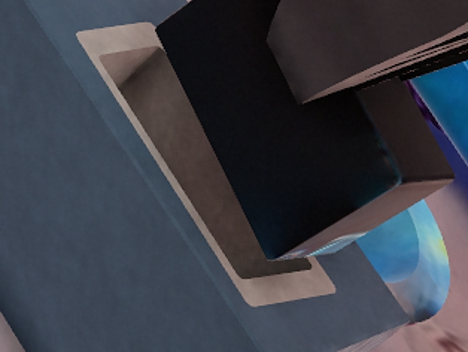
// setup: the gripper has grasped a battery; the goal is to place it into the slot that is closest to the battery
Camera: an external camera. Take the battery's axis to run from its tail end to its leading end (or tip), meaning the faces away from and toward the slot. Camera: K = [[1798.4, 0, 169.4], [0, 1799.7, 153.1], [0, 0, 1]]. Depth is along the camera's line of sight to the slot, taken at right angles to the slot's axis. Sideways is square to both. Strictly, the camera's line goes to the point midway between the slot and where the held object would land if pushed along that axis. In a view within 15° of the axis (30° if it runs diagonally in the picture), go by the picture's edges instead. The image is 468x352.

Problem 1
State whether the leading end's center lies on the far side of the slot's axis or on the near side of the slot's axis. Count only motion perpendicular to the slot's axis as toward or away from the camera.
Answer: near side

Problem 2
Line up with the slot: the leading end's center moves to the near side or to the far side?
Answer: far side

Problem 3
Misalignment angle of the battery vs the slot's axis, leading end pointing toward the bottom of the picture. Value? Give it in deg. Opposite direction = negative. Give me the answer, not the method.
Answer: -8

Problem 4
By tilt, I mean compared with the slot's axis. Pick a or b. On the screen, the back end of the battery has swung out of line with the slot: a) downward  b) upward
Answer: a
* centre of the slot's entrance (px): [201, 161]
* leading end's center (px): [237, 141]
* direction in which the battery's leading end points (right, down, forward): [-0.70, 0.47, 0.54]
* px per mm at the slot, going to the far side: 3.1
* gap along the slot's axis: 7.6 mm
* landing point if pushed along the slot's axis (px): [206, 170]
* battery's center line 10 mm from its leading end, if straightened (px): [280, 102]
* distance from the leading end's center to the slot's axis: 1.8 mm
